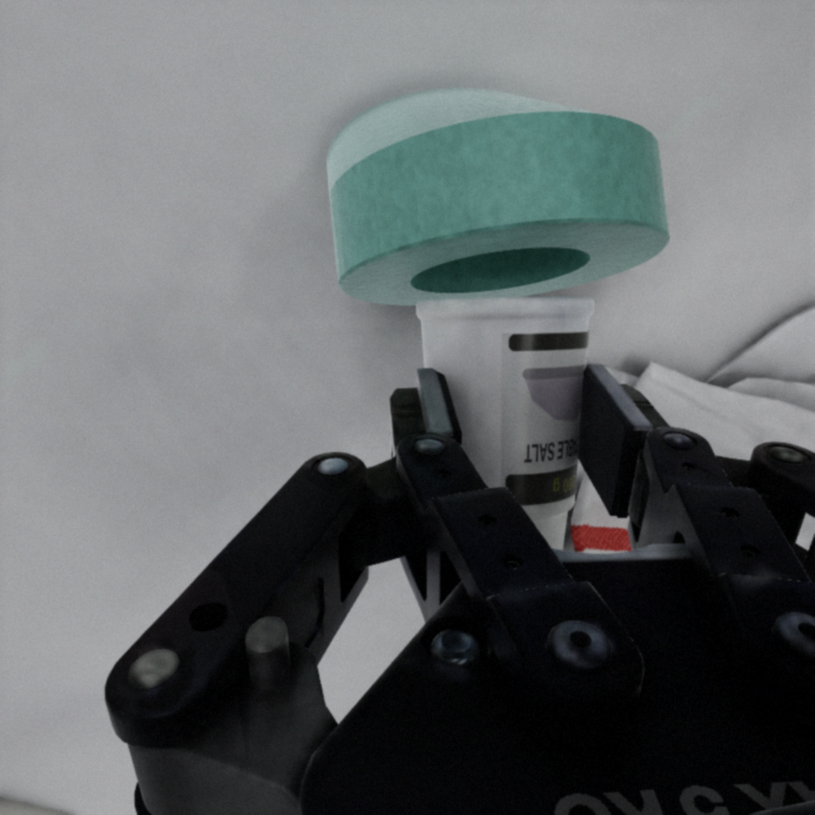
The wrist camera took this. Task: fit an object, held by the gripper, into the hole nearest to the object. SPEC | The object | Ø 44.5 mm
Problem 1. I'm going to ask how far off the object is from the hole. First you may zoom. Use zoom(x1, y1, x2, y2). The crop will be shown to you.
zoom(250, 140, 640, 530)
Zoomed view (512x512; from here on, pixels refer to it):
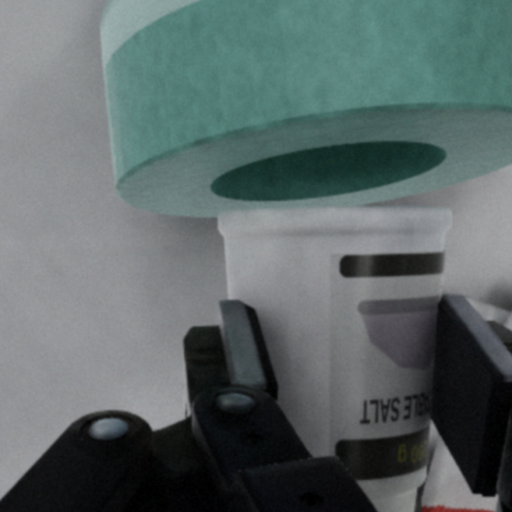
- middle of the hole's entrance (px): [326, 174]
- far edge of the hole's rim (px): [328, 196]
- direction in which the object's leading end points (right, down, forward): [-0.01, -0.99, -0.15]
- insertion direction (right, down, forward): [-0.11, -0.99, 0.02]
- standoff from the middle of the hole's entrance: 6.4 mm
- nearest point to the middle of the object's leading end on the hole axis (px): [329, 207]
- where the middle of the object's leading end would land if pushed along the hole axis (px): [329, 174]
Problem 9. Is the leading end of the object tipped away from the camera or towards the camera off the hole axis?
towards
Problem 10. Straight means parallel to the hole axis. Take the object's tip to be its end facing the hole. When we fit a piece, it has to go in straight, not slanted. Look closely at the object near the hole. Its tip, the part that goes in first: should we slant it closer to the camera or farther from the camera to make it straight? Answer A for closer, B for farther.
B
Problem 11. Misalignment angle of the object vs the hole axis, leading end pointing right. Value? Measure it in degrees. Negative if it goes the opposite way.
+7
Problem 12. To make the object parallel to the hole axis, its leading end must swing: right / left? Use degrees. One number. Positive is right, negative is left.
-7
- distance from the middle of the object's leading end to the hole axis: 0.6 mm
